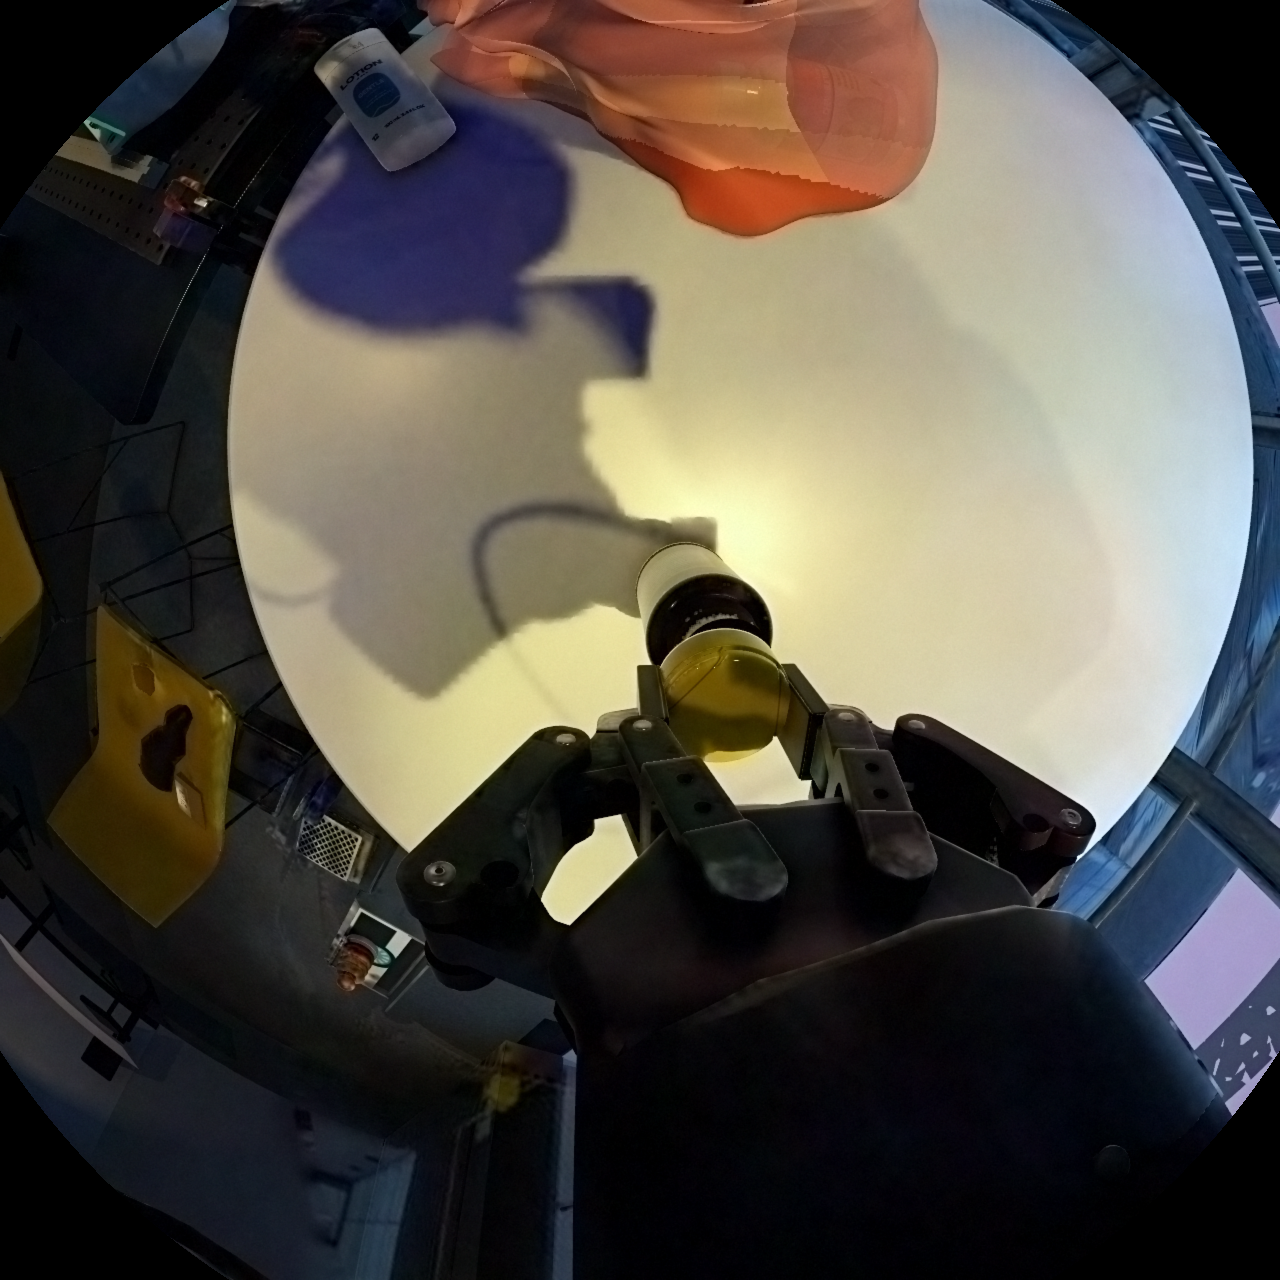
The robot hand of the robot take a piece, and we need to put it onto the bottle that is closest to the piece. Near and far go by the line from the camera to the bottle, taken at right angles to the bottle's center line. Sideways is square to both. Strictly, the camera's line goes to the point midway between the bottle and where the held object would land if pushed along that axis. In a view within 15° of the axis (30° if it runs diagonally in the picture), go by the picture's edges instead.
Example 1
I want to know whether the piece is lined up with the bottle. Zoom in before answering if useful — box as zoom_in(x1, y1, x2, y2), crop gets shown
zoom_in(580, 560, 800, 780)
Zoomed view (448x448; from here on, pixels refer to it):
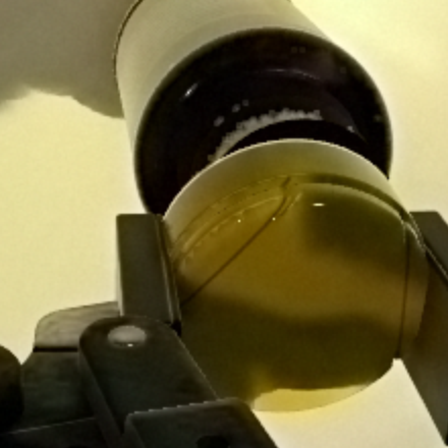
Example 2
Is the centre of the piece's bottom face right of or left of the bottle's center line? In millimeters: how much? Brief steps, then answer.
Leading end at [282, 253], bottle at [297, 214]
Gap along the axis ≈ 10.8 mm
Pushed straight on, it lands at [270, 225]
Its miss has a component of 29.0 px left
Scale that way ≈ 6.06 px/mm
Offset = 29.0 / 6.06 = 4.8 mm
=> left, 4.8 mm
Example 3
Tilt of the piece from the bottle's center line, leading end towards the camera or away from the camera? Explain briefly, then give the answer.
Leading end at [282, 253]
10 mm back along its center line: [294, 290]
If it were straight, that would be at [294, 281]
The difference has a component of 8.8 px away from the camera
At about 5.9 px/mm, that's 8.8 / 5.9 = 1.5 mm
Its back end leans asin(1.5 / 10) = 9° that way, so its leading end points towards the camera
=> towards
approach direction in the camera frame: [-0.05, -0.34, 0.94]
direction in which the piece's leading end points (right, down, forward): [-0.05, -0.49, 0.87]
